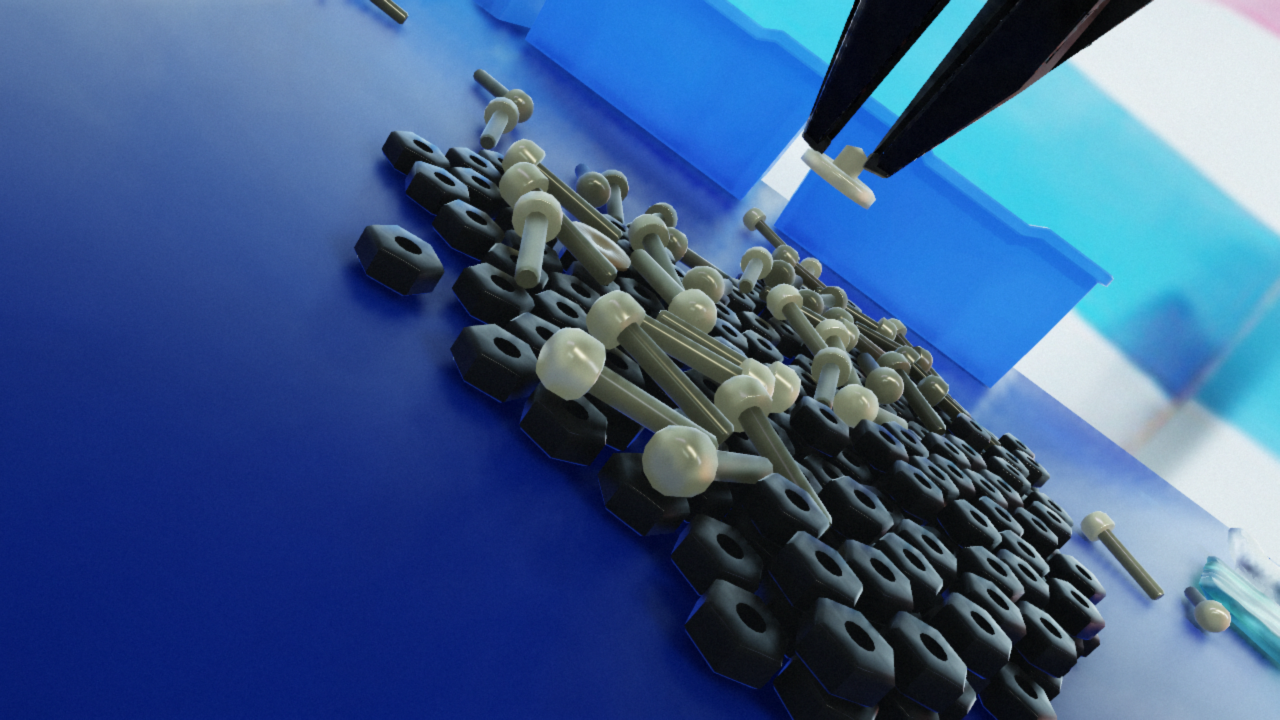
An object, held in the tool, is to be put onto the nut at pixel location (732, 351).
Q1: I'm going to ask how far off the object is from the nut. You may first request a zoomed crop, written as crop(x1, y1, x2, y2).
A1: crop(690, 120, 990, 420)
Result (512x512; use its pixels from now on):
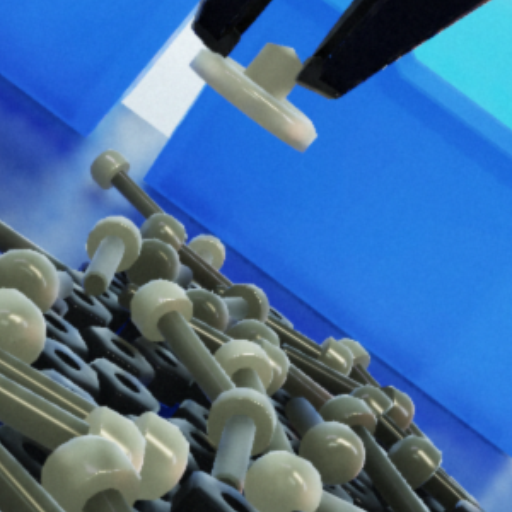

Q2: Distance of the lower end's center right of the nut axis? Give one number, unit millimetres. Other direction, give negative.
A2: -3.2

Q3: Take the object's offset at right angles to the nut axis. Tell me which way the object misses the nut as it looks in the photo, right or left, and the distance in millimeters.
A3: Left, 3.2 millimeters

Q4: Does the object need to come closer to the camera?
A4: Yes.

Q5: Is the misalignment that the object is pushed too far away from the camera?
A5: Yes

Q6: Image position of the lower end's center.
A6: [246, 108]

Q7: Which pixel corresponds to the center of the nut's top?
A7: [72, 395]

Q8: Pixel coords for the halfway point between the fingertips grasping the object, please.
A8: [275, 69]

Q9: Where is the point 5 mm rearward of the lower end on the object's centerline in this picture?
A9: [286, 56]

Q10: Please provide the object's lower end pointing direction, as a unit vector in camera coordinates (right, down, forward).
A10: [-0.57, 0.75, 0.34]

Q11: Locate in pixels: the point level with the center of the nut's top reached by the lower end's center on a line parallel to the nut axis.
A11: [50, 361]

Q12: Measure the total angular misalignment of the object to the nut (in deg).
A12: 1°

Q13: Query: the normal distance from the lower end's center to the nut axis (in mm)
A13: 5.5 mm
